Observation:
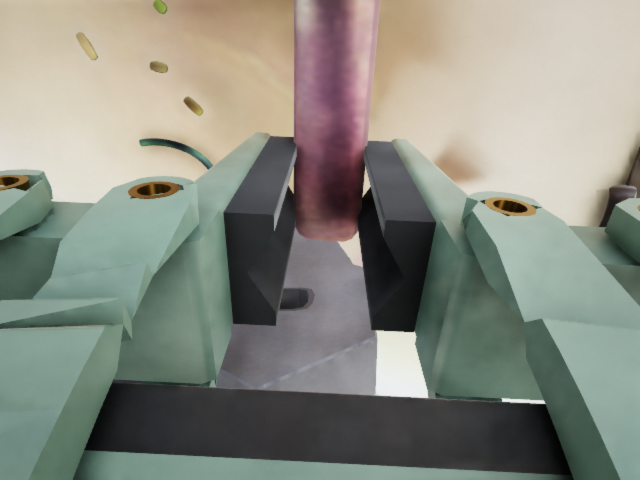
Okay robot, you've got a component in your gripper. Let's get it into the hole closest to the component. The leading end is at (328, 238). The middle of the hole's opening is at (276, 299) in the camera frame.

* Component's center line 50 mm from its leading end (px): (335, 40)
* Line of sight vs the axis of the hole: 53 degrees
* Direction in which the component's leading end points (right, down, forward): [-0.03, 0.88, 0.47]
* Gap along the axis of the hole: 16.0 mm
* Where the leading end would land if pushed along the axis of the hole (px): (329, 284)

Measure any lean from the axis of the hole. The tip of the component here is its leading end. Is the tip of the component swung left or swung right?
It's swung left.

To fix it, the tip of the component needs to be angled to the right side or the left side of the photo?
It needs to be angled to the right side.

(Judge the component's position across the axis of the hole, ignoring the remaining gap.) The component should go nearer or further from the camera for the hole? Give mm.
Nearer, 5.1 mm.
